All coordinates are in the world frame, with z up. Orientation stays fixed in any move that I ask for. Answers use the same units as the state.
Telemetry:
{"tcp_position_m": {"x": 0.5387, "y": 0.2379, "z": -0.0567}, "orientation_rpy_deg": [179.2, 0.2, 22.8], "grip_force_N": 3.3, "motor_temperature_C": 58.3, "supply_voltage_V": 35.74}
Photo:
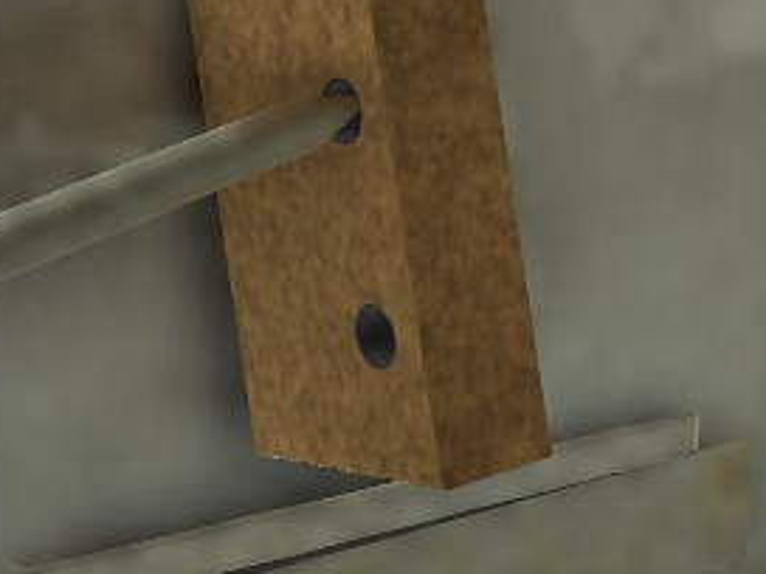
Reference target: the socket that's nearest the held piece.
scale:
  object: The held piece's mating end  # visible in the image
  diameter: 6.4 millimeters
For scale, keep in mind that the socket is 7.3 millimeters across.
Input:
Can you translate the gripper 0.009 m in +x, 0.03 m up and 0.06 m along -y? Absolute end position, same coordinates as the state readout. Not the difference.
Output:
{"x": 0.5477, "y": 0.1779, "z": -0.0267}
